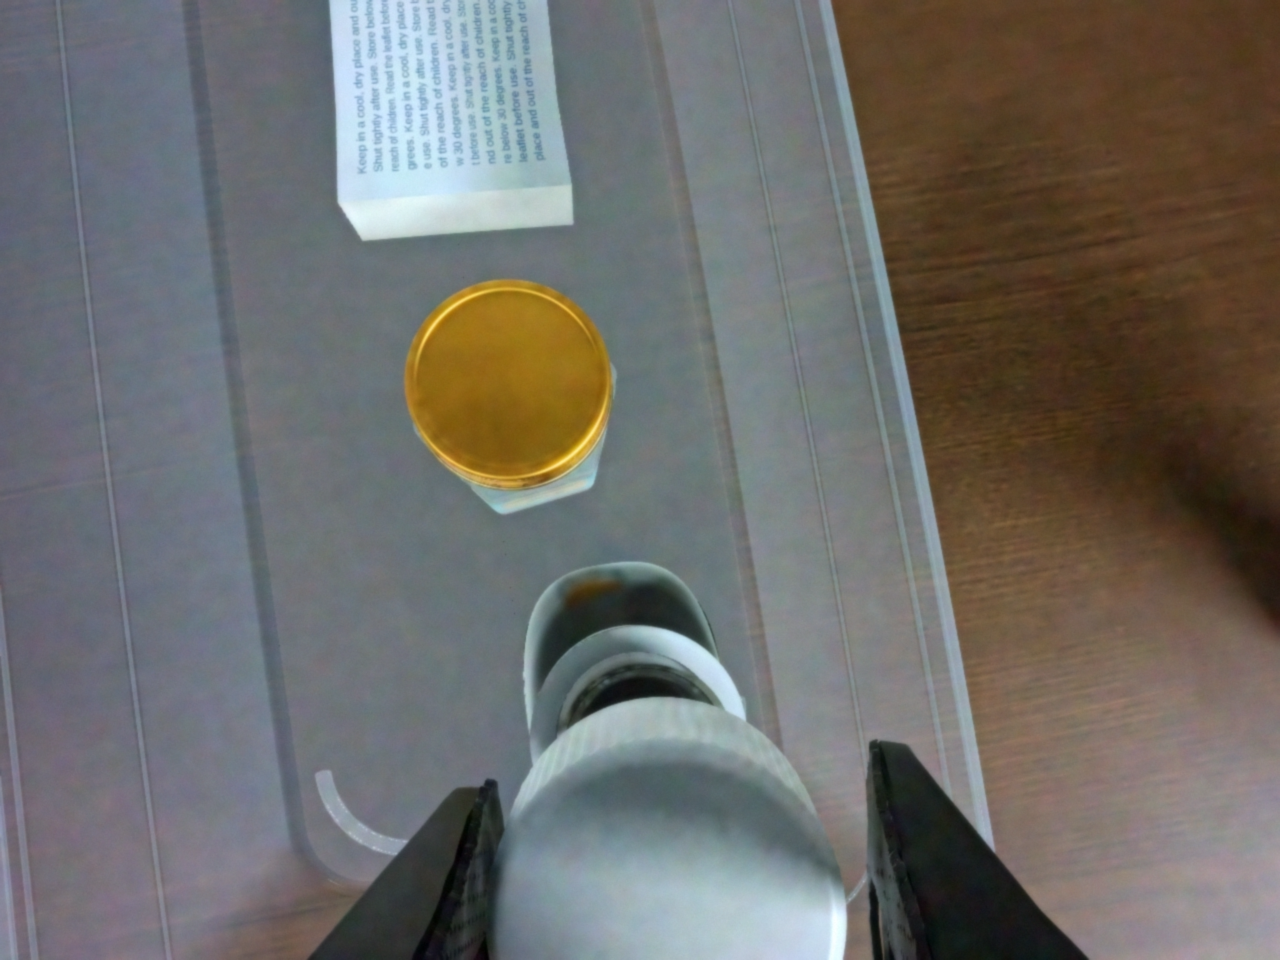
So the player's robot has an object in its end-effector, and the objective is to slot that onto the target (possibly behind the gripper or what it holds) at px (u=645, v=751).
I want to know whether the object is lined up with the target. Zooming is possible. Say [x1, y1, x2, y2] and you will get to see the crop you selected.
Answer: [450, 510, 900, 960]
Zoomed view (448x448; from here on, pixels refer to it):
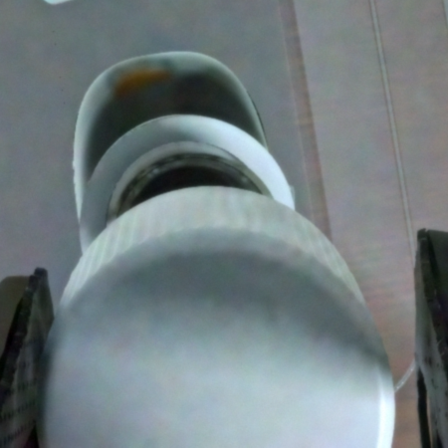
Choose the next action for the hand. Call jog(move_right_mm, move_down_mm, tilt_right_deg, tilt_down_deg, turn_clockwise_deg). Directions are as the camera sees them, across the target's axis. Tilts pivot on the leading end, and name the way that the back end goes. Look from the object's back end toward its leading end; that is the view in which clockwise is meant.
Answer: jog(0.0, -5.9, 4, -7, 0)
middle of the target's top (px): [195, 240]
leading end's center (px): [211, 340]
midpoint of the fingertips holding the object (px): [218, 333]
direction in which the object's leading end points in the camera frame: [0.01, 0.01, 1.00]
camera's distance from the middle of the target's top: 12.7 cm
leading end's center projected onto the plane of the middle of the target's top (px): [195, 290]
